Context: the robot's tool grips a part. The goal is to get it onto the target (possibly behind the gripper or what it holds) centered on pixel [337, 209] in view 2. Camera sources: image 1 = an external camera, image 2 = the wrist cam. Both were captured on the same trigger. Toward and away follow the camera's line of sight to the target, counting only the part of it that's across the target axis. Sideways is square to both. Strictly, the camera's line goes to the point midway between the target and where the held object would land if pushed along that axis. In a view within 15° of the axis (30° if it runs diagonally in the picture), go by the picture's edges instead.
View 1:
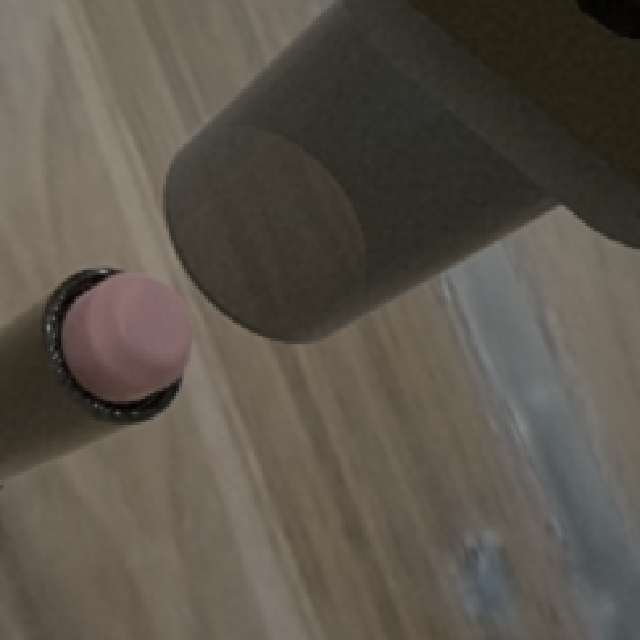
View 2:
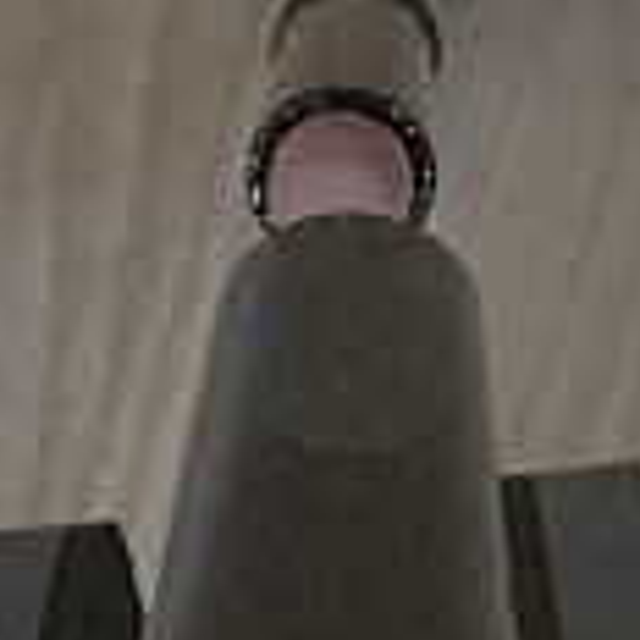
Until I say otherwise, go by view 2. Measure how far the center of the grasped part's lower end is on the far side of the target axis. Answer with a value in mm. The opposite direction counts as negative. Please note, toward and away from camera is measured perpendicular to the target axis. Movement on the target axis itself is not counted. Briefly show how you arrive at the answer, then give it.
View 2: leading end at (350, 337), target at (337, 209)
View 1: leading end at (270, 229), target at (156, 320)
Let g be the gap along the axis, d the offset away from view 2's camera, and s the offset to the right in view 2
s ≈ 1.8 mm
In view 2 it looks 8.4 mm out along the axis: 0.35 g + 0.94 d - 0.02 s = 8.4
In view 1 it looks 10.8 mm out along the axis: 0.63 g + 0.02 d - 0.78 s = 10.8
Solving: g = 19.3 mm, d = 1.8 mm
=> 1.8

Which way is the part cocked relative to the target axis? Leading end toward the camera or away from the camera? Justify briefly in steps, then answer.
If it were straight, the part would be seen about 25° from end-on
It's seen about 29° from end-on
Its tail end leans 29 - 25 = 4° away from the camera, so its leading end points toward the camera
=> toward

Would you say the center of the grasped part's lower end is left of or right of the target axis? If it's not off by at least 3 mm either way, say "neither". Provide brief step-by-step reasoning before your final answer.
Leading end at (350, 337), target at (337, 209)
Gap along the axis ≈ 19.4 mm
Pushed straight on, it lands at (358, 231)
Its miss has a component of 23.4 px right
Scale that way ≈ 12.65 px/mm
Offset = 23.4 / 12.65 = 1.8 mm
=> neither

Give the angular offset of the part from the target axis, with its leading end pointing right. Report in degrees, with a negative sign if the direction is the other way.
-1

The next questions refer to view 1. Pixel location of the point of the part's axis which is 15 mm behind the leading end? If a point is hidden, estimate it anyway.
(407, 126)

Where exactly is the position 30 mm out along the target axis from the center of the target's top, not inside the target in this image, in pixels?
(398, 182)

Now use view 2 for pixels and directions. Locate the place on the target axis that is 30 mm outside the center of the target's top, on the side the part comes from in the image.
(316, 384)

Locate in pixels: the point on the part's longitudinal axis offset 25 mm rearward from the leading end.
(338, 576)

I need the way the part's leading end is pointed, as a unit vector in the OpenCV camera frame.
[0.00, -0.32, 0.95]

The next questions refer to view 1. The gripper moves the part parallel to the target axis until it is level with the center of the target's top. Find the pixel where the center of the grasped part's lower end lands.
(133, 312)

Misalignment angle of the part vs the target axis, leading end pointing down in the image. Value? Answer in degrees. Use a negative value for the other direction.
4

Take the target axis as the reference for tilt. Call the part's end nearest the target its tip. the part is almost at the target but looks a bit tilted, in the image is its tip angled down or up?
its tip is angled down.

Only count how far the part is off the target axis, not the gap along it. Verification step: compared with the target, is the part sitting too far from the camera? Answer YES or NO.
NO

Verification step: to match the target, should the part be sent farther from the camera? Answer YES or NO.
YES
